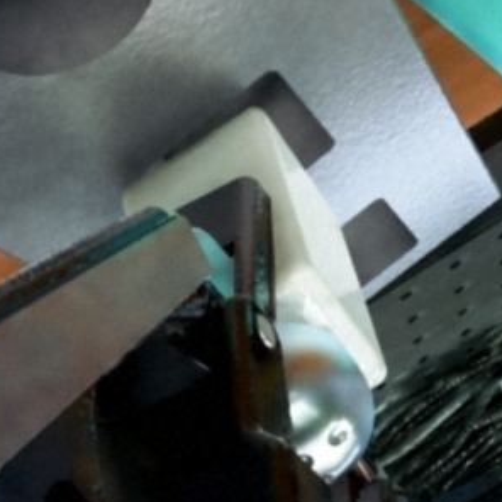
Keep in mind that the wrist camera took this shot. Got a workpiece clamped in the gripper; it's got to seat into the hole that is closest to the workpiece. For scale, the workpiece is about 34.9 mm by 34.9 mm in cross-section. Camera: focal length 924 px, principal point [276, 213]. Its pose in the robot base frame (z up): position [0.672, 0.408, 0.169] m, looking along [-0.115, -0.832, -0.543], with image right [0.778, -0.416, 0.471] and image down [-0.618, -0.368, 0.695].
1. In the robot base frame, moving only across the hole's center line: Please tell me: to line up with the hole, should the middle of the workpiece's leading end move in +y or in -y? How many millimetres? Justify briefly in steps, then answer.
Move right ≈ 7.7 mm, along [0.99, -0.16, 0.00]
Move away from the camera ≈ 2.9 mm, along [-0.16, -0.99, 0.00]
y: 7.7 × -0.16 + 2.9 × -0.99 = -4.1 mm
Answer: 4.1 mm -y
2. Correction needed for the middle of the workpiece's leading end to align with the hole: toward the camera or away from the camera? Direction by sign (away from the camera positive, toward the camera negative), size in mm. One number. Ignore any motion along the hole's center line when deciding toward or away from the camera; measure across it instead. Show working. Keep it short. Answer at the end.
Leading end at [232, 206], hole at [243, 160]
Gap along the axis ≈ 10.9 mm
Pushed straight in, it lands at [210, 173]
Its miss has a component of 7.7 px toward the camera
Scale that way ≈ 2.71 px/mm
Offset = 7.7 / 2.71 = 2.8 mm
Answer: 2.8
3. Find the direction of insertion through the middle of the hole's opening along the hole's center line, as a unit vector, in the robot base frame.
[0.00, 0.00, -1.00]
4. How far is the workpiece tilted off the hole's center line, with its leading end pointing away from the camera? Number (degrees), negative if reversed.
28
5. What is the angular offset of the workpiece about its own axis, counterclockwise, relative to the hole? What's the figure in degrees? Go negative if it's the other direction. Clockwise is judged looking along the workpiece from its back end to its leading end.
-4
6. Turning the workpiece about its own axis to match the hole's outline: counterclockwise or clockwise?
Counterclockwise
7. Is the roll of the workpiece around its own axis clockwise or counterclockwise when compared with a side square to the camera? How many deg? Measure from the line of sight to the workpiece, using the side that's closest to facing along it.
19° counterclockwise
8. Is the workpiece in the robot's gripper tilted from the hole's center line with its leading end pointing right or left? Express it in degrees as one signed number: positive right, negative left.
8
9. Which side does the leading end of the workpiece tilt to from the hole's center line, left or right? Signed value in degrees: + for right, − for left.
8
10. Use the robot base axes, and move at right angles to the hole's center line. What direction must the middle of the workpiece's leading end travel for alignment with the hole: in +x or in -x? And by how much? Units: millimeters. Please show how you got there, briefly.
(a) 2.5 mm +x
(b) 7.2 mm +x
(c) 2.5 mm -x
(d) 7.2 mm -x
Move right ≈ 7.7 mm, along [0.99, -0.16, 0.00]
Move away from the camera ≈ 2.9 mm, along [-0.16, -0.99, 0.00]
x: 7.7 × 0.99 + 2.9 × -0.16 = 7.2 mm
Answer: b
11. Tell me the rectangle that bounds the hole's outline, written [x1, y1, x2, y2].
[135, 66, 338, 239]
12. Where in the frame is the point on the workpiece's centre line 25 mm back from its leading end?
[248, 266]
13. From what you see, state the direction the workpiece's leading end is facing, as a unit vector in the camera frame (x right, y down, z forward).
[-0.17, -0.46, 0.87]
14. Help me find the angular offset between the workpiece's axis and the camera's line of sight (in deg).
28
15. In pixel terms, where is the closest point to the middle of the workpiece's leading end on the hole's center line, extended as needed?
[266, 193]
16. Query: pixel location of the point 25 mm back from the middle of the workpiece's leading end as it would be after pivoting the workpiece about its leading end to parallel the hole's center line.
[287, 293]
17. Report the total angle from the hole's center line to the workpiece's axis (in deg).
29
